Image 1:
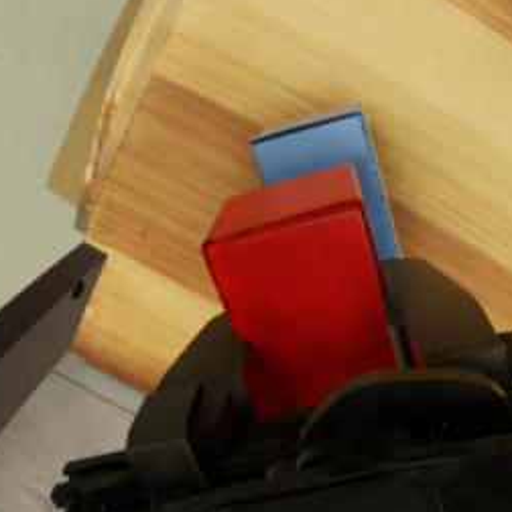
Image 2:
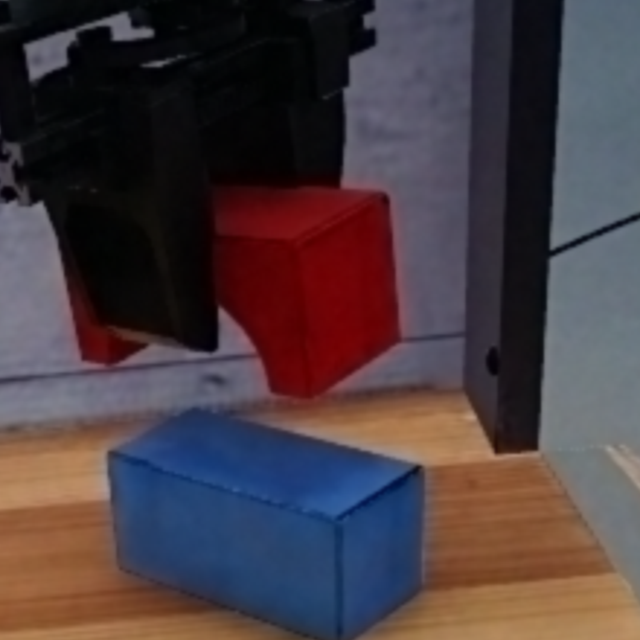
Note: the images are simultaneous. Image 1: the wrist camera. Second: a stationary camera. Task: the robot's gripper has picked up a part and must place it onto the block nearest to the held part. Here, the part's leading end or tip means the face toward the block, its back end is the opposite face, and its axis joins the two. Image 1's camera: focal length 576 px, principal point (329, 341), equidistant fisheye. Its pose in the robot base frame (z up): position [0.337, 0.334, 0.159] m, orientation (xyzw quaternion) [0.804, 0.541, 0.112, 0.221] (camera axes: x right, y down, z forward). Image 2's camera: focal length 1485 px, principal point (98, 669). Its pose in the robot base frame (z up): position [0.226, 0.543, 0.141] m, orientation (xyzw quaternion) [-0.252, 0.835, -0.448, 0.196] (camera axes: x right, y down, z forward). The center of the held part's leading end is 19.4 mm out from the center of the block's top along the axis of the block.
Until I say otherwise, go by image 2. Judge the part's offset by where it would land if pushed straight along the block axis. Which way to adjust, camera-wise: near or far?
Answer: Near.
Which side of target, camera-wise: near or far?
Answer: Far.
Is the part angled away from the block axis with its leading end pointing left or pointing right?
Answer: Right
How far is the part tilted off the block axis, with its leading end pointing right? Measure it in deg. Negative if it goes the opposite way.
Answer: +5
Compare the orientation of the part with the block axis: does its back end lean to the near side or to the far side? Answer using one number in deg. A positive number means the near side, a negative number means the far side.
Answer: +1
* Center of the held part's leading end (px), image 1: (325, 301)
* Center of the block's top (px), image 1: (336, 237)
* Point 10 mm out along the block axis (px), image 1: (334, 250)
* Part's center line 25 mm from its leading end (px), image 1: (327, 357)
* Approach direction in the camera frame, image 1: [0.06, -0.48, 0.88]
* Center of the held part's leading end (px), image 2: (235, 352)
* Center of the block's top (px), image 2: (259, 457)
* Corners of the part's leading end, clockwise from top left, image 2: (79, 361), (170, 310), (404, 341), (312, 401)
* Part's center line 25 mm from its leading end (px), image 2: (217, 228)
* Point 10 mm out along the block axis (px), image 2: (257, 410)
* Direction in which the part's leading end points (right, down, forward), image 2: [0.19, 0.83, 0.53]
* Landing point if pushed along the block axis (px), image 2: (240, 441)
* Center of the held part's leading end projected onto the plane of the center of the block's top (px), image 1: (330, 270)
